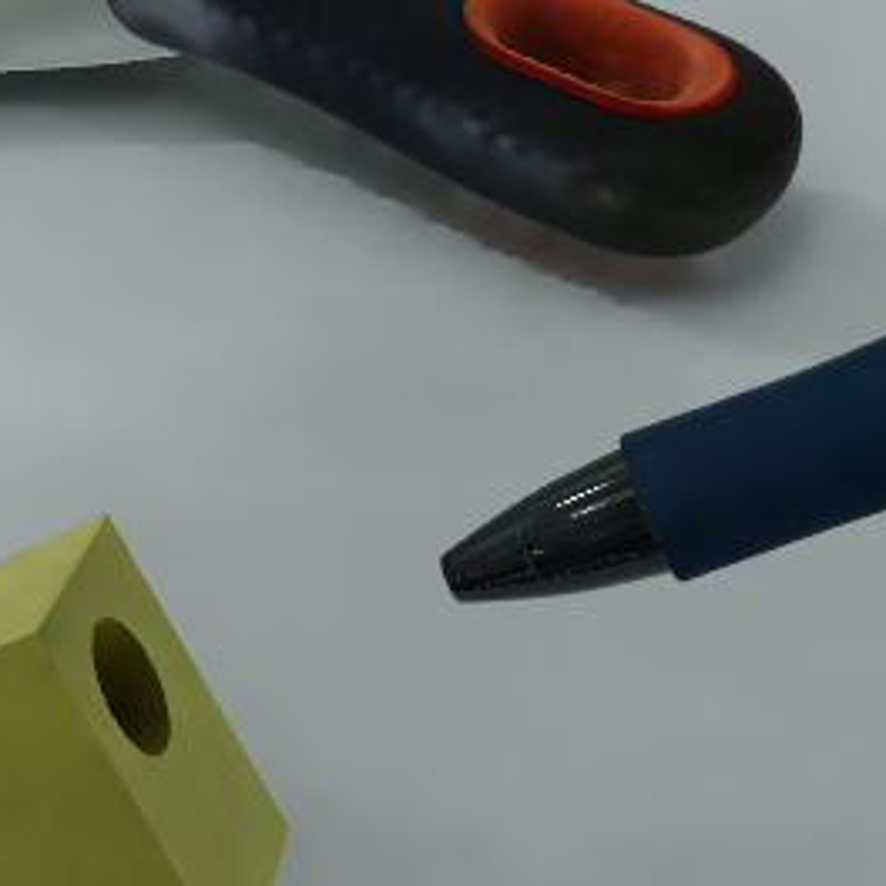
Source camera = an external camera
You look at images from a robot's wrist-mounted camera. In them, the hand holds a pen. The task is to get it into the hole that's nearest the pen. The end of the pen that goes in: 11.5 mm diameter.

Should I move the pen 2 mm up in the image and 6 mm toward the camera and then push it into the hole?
Not yet. That move goes the wrong way. Tilt the pen's back end 3° up in the image and 5° toward the camera, pivoting on its leading end. Shift the pen 2 mm up in the image and 6 mm away from the camera. Then slide it straight in.
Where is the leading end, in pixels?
[449, 580]
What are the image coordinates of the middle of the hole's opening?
[131, 686]
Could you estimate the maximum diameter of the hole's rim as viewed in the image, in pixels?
149
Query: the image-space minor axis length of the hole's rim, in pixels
58
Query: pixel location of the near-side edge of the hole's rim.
[103, 697]
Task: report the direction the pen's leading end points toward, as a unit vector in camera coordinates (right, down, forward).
[-0.87, 0.37, 0.33]
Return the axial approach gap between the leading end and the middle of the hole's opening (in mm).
30
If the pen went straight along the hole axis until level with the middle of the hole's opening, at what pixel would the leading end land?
[114, 717]
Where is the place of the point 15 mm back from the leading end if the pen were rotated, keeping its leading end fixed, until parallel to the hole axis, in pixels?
[636, 503]
